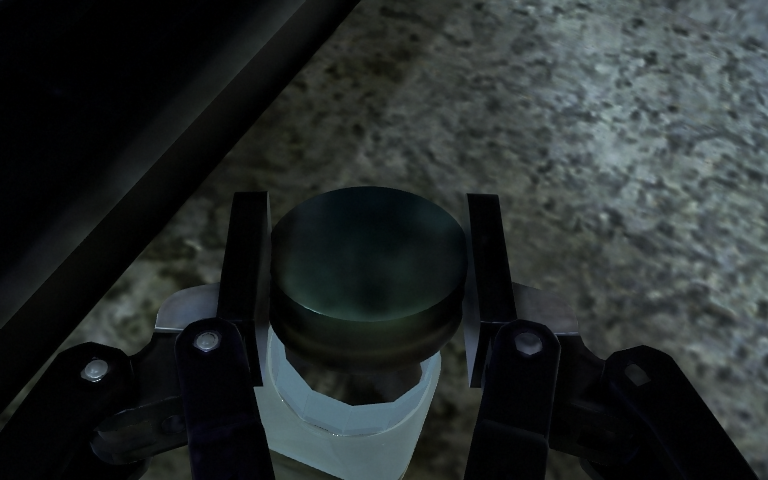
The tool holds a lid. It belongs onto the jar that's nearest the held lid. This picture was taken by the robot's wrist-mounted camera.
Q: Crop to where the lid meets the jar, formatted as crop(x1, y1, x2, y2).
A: crop(130, 100, 510, 480)
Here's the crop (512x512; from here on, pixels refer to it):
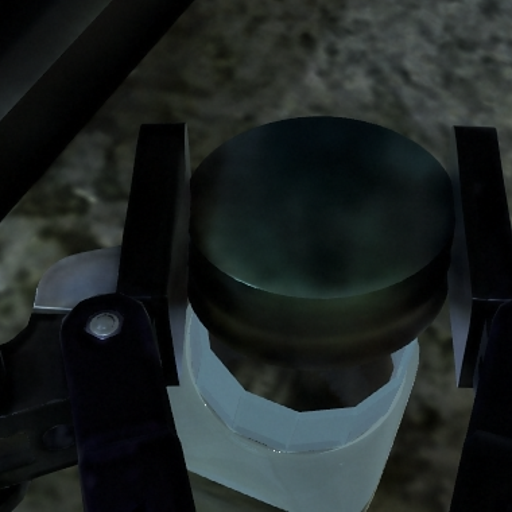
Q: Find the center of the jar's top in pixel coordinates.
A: (307, 317)
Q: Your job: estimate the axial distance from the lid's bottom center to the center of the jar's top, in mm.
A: 10.8
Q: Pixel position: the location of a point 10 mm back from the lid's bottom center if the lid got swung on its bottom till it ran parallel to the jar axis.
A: (329, 233)
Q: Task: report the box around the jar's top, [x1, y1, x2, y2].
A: [196, 227, 416, 418]
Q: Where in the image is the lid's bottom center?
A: (318, 268)
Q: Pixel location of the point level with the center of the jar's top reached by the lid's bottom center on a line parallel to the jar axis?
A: (306, 302)
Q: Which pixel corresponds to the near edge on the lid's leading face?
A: (279, 367)
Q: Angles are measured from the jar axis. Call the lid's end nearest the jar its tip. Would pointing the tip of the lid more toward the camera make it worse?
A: Yes
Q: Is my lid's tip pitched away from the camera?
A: No.
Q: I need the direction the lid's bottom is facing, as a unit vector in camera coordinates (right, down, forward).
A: [-0.02, 0.76, 0.64]
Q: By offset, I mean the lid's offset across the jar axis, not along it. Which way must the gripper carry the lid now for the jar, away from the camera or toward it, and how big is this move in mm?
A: Toward the camera, 2.9 mm.
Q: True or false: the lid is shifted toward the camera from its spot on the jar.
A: False
